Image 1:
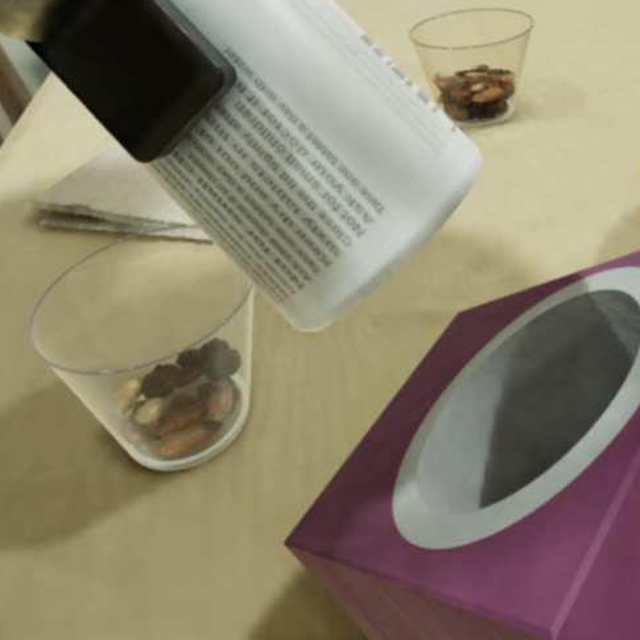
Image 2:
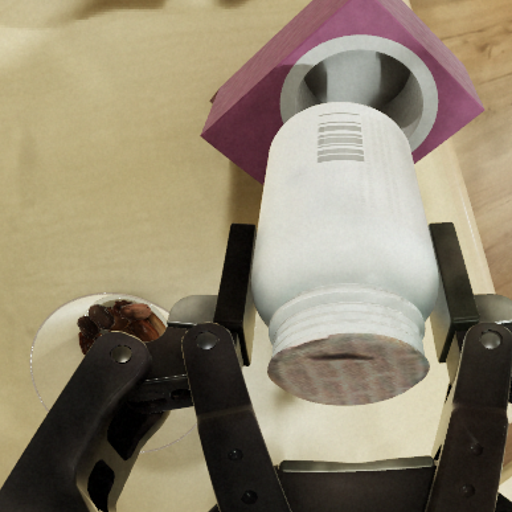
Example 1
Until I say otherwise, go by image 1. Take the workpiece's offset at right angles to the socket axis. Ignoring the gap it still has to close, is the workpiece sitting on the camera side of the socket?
No
